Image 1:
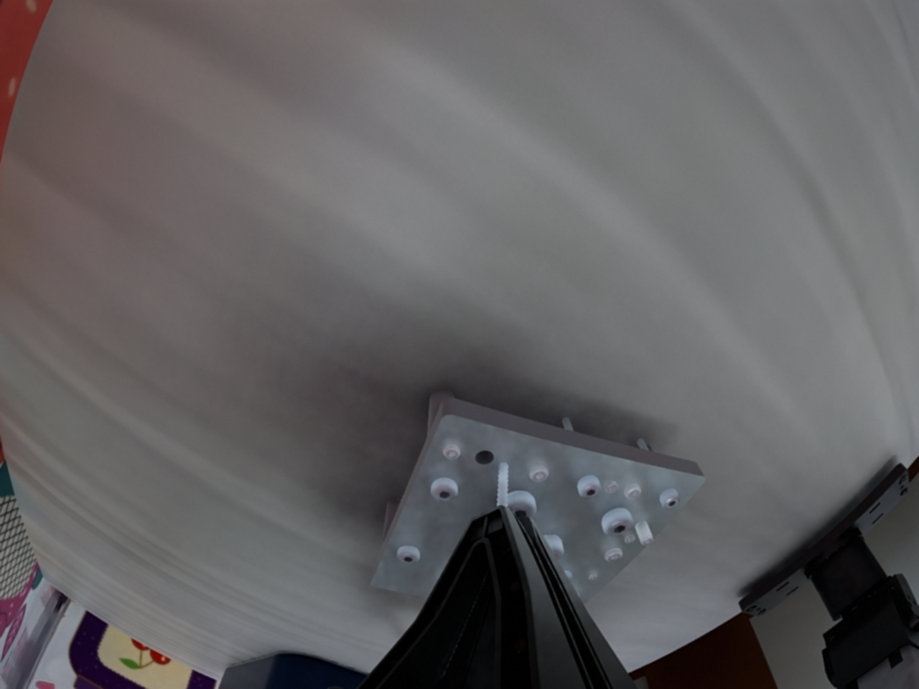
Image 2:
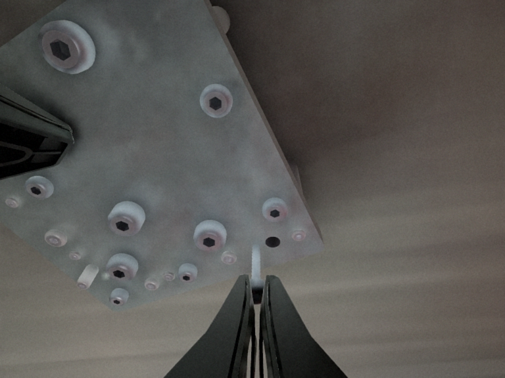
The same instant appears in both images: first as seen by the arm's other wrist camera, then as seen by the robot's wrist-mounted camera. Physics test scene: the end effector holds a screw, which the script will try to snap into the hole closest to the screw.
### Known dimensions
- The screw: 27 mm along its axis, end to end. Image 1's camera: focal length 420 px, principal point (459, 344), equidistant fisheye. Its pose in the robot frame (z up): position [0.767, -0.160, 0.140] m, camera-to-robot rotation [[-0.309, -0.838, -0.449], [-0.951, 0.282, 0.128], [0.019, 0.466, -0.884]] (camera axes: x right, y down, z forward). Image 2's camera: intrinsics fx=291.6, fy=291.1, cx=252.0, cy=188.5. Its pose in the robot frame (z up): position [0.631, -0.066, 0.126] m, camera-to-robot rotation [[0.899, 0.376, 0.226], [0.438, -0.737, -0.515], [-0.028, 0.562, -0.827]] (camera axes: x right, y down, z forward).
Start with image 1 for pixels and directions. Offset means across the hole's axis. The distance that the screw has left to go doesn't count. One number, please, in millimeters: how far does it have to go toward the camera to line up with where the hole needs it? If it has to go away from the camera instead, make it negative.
+4.1 mm

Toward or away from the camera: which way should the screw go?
Toward the camera

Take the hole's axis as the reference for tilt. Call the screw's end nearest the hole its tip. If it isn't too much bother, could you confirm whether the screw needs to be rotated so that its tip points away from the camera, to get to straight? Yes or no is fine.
Yes

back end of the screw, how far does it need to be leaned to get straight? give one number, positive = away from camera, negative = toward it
-5°

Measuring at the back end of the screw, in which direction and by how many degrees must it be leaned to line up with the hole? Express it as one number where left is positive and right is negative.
-7°

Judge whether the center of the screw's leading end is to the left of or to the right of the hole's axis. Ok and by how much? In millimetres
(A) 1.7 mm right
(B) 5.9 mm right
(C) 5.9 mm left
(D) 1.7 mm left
B
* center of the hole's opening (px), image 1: (484, 457)
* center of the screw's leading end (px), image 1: (503, 464)
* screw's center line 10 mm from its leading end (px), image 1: (502, 488)
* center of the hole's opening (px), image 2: (272, 242)
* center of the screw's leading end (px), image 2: (256, 246)
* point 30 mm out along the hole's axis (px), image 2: (275, 307)
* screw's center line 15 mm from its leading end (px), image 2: (256, 271)
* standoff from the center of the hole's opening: 0.4 mm
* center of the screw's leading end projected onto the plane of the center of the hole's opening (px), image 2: (256, 245)
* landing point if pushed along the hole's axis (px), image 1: (503, 464)
